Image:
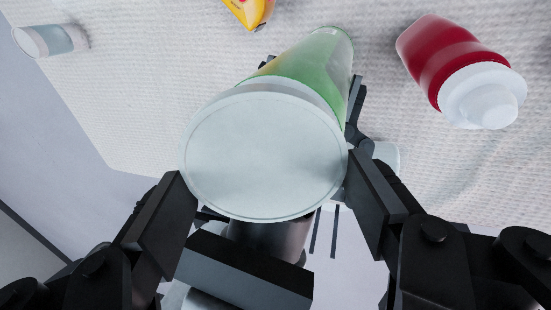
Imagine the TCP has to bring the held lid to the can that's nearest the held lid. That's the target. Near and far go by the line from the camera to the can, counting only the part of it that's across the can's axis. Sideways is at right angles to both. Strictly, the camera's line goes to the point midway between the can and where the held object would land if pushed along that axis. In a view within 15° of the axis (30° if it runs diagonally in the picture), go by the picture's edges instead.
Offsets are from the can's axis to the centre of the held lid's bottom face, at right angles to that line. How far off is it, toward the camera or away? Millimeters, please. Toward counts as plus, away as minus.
+1.4 mm
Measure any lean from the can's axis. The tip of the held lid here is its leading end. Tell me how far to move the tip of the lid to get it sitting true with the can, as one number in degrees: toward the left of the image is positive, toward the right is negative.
-17°
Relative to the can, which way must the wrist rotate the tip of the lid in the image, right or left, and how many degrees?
Right, 17 degrees
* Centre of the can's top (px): (275, 140)
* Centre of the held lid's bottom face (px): (264, 160)
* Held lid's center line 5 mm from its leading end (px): (264, 167)
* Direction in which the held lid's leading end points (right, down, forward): [-0.03, -0.61, 0.80]
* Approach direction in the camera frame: [0.29, -0.57, 0.77]
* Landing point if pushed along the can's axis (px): (276, 138)
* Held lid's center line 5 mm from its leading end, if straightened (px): (260, 167)
